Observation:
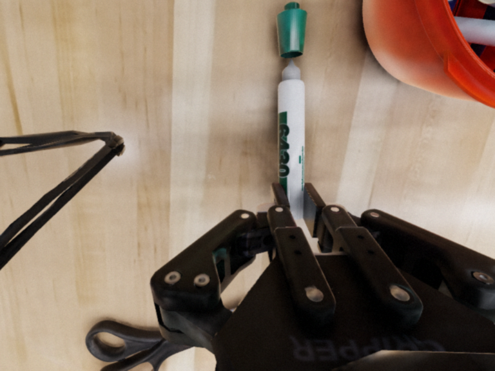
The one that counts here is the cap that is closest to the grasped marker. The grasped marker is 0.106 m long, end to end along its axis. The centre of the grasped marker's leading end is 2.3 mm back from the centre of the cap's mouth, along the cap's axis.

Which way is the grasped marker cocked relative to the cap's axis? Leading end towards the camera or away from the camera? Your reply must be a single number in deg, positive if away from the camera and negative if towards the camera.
+8
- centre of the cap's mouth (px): (291, 54)
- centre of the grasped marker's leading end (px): (291, 59)
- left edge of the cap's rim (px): (280, 55)
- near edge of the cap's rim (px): (291, 51)
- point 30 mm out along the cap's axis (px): (291, 103)
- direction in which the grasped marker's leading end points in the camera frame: [-0.02, -0.99, -0.11]
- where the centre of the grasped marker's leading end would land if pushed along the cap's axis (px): (291, 55)
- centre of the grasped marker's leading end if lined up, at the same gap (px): (291, 58)
